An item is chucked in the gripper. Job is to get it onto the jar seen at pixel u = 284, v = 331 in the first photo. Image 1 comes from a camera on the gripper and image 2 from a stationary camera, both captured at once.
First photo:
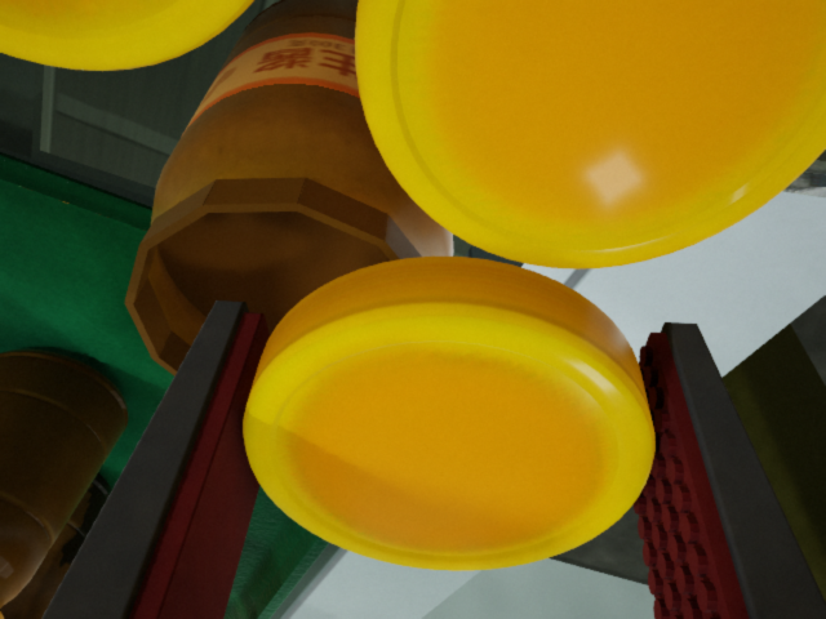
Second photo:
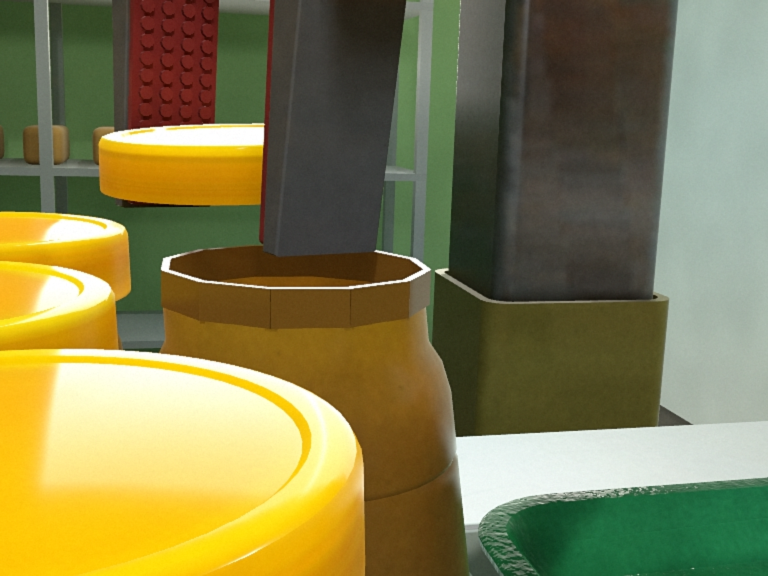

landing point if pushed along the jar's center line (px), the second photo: [241, 244]
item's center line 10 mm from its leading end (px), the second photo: [239, 137]
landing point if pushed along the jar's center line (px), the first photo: [446, 350]
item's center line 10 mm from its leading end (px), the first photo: [444, 465]
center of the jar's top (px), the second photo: [296, 263]
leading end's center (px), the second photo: [241, 184]
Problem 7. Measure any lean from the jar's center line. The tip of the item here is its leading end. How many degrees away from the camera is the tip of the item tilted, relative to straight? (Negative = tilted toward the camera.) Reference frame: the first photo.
3.3°
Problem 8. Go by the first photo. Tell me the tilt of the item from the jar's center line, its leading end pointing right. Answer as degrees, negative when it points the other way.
+1.9
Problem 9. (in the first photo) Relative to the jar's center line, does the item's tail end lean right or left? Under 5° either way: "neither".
neither
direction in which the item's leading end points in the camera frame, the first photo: [0.07, -0.63, 0.77]
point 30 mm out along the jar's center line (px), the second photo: [298, 107]
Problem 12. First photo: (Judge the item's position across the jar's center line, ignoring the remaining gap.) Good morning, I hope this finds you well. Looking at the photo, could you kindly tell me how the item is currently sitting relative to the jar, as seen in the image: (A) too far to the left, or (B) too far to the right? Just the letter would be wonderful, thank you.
B
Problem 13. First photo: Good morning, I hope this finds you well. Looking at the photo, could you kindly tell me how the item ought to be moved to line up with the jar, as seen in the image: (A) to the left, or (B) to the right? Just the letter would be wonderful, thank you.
A
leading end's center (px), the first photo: [446, 412]
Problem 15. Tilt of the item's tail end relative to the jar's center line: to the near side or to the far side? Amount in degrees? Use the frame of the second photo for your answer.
near side, 3.0°
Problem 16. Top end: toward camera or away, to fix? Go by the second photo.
away
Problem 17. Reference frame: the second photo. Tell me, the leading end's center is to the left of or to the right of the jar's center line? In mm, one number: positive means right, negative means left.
-11
